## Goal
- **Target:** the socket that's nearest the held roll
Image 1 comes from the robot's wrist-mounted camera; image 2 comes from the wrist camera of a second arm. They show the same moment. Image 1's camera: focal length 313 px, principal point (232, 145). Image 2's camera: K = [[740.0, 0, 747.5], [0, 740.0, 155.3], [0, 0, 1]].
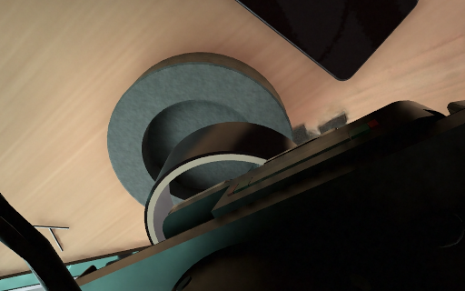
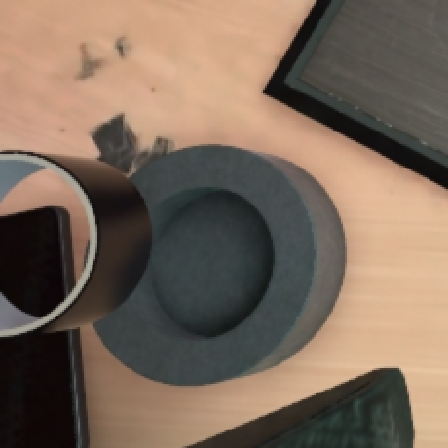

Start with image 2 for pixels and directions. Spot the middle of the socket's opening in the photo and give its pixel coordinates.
(199, 262)
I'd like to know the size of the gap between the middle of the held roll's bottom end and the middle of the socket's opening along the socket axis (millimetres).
55 mm
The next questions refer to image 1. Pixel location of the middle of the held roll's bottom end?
(237, 192)
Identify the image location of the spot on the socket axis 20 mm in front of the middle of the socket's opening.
(198, 171)
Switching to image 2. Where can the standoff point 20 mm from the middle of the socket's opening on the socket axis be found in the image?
(170, 263)
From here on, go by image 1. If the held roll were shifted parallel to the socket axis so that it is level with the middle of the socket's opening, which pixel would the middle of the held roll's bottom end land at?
(237, 144)
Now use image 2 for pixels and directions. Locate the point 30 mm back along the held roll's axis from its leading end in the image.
(4, 244)
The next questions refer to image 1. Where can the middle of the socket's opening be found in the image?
(201, 155)
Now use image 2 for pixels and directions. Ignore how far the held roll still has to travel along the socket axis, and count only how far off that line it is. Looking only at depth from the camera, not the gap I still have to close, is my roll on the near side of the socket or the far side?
It's on the far side.
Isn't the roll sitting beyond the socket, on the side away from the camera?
Yes
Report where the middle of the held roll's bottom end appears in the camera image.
(65, 242)
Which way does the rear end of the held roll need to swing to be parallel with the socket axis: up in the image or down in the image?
Up
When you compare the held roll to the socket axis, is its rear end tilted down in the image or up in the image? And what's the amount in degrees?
Down, 2.9°
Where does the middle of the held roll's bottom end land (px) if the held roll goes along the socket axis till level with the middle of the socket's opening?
(157, 243)
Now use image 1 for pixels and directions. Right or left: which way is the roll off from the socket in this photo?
It's off to the right.
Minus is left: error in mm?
25 mm
